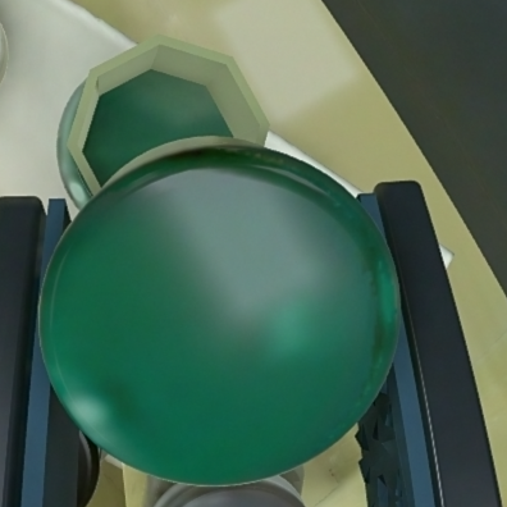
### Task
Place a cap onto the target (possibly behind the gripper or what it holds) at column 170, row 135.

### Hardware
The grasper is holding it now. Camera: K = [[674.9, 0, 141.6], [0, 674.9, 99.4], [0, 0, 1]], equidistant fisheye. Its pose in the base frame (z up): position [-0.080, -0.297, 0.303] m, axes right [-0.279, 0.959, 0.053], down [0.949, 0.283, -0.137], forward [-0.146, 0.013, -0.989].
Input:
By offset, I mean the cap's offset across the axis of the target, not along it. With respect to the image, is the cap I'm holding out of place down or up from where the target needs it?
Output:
down
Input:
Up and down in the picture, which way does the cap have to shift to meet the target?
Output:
Up
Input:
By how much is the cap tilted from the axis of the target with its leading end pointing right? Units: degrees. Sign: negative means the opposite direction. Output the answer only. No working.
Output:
5
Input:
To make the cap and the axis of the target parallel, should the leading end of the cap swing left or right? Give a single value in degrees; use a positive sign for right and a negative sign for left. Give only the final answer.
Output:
-5
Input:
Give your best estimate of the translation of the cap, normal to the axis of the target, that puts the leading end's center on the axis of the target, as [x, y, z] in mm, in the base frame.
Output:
[-16.3, -8.9, 0.0]
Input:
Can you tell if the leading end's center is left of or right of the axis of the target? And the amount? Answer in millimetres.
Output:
right, 4.0 mm
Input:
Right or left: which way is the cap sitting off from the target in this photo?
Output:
right
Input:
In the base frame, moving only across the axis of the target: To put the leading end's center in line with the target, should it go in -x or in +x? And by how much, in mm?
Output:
-x, 16.3 mm
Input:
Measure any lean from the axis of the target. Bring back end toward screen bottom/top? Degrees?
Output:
Toward screen top, 8°
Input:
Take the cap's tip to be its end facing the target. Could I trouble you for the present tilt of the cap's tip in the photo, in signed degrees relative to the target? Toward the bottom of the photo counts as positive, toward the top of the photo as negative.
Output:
-8°
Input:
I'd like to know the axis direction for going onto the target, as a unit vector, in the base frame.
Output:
[0.00, 0.00, -1.00]
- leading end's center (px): x=209, y=272
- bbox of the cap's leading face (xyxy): [73, 136, 342, 395]
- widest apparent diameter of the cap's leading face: 271 px
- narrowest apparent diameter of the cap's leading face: 257 px
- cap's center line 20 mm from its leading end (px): x=221, y=325
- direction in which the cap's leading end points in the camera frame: [0.04, 0.00, 1.00]
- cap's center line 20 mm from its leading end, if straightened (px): x=241, y=296
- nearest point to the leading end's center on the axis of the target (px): x=177, y=128
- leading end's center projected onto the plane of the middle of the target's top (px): x=198, y=264
